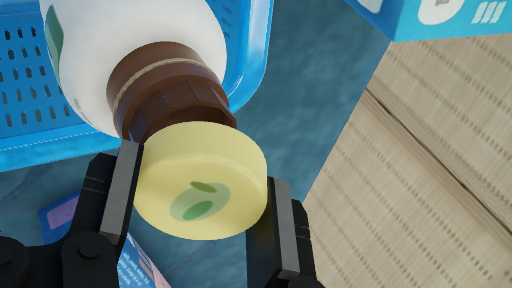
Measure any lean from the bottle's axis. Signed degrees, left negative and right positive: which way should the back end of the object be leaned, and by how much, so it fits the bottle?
+24°
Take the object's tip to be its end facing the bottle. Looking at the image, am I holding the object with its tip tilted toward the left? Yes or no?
No
